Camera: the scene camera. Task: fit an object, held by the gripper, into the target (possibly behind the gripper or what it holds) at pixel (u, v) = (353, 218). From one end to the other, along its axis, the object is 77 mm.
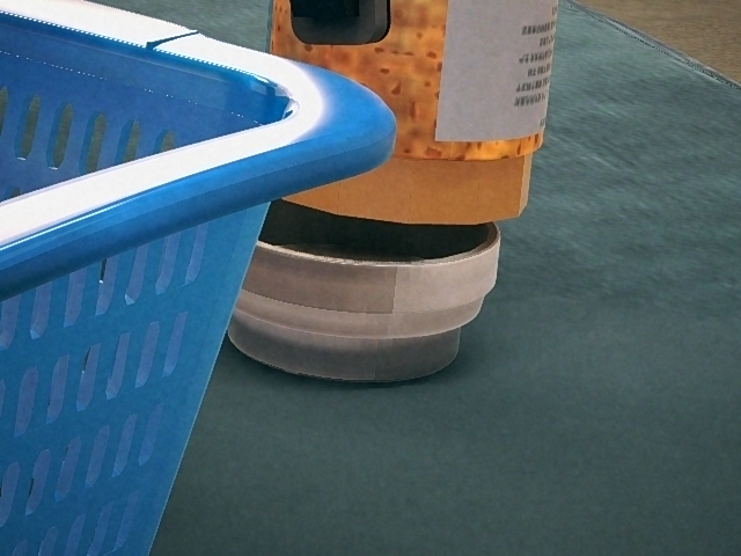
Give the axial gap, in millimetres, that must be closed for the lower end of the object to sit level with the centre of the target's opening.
5.8 mm
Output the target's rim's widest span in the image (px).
270 px
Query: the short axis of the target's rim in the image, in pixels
78 px
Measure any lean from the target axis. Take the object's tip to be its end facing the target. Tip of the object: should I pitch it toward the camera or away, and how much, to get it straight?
Away, 4°
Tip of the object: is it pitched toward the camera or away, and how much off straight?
Toward, 4°
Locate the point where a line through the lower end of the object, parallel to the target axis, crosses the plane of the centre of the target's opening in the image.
(393, 216)
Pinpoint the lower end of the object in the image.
(395, 193)
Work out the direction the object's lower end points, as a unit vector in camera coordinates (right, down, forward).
[-0.09, 0.97, 0.23]
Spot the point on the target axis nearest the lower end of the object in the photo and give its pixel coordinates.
(355, 195)
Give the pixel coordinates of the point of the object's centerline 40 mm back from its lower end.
(411, 26)
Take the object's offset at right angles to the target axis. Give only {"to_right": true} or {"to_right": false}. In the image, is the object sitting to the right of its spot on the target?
{"to_right": true}
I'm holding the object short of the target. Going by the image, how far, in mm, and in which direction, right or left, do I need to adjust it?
9.4 mm, left
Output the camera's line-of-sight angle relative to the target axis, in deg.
73 degrees
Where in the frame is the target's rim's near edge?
(348, 259)
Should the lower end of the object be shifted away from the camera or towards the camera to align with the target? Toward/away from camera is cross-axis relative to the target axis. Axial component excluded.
towards
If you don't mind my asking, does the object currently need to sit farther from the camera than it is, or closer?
closer
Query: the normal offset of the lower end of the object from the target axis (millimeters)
10.4 mm
